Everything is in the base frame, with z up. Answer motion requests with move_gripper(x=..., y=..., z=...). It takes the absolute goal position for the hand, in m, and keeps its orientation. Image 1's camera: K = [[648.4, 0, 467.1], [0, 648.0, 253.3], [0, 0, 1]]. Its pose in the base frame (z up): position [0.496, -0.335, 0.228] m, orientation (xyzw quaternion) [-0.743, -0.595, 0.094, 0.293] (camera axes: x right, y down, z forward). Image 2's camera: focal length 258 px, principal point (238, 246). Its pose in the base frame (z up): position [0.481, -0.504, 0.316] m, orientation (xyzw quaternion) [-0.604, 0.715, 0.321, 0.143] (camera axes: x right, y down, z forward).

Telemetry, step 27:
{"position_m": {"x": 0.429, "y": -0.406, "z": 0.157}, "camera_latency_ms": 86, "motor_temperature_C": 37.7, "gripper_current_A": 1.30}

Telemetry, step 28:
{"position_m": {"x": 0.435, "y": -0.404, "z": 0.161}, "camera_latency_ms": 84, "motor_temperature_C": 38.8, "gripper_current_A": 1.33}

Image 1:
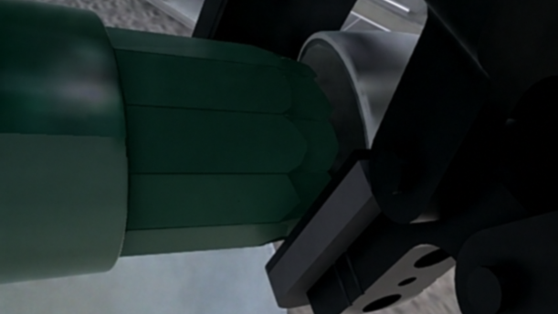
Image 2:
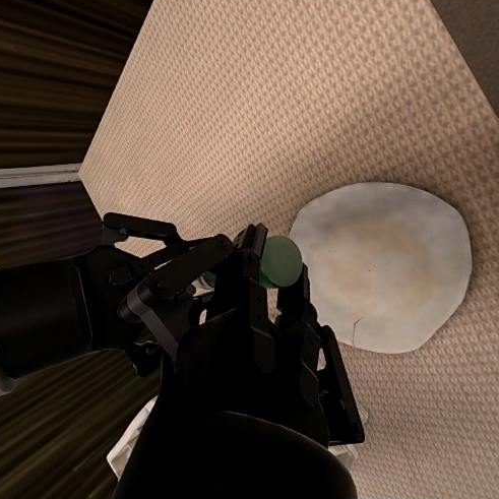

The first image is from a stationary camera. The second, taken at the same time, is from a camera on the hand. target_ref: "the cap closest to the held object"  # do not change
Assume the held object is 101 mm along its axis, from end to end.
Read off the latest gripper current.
1.33 A

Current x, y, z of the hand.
{"x": 0.435, "y": -0.404, "z": 0.161}

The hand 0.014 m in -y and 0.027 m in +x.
move_gripper(x=0.462, y=-0.418, z=0.161)

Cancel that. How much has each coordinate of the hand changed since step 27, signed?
{"x": 0.006, "y": 0.002, "z": 0.004}
